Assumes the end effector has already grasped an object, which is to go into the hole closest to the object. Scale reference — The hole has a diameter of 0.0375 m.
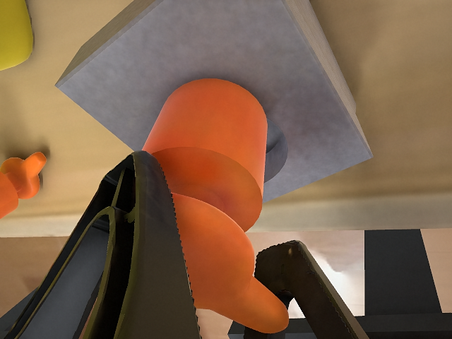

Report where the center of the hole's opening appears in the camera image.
[232, 155]
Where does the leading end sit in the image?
[213, 128]
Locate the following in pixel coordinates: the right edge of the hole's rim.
[287, 156]
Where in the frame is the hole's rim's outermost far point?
[230, 191]
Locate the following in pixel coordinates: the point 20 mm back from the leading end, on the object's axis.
[205, 170]
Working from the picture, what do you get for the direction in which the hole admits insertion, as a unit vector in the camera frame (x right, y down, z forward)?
[0.02, -0.71, 0.70]
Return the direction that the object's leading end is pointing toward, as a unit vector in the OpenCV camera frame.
[0.08, -0.64, 0.76]
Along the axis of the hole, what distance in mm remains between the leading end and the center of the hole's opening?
2.4 mm
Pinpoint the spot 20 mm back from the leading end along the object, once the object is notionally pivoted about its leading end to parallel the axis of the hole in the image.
[210, 175]
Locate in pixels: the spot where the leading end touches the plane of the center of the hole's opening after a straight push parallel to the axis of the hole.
[213, 123]
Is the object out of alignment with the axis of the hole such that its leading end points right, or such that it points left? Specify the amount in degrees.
4° right
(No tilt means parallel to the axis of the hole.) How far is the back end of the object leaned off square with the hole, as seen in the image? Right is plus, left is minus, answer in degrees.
-4°
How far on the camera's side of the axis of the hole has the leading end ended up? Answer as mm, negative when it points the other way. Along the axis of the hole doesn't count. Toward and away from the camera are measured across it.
13.2
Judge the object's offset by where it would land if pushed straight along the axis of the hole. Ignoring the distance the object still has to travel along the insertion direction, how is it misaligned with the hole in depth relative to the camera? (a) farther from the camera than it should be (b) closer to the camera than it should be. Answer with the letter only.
b
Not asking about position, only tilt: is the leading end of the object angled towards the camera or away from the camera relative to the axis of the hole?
Away
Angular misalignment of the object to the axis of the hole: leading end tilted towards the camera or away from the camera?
Away
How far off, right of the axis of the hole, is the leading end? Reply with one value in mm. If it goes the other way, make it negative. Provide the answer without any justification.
-6.5
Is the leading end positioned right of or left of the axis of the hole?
Left
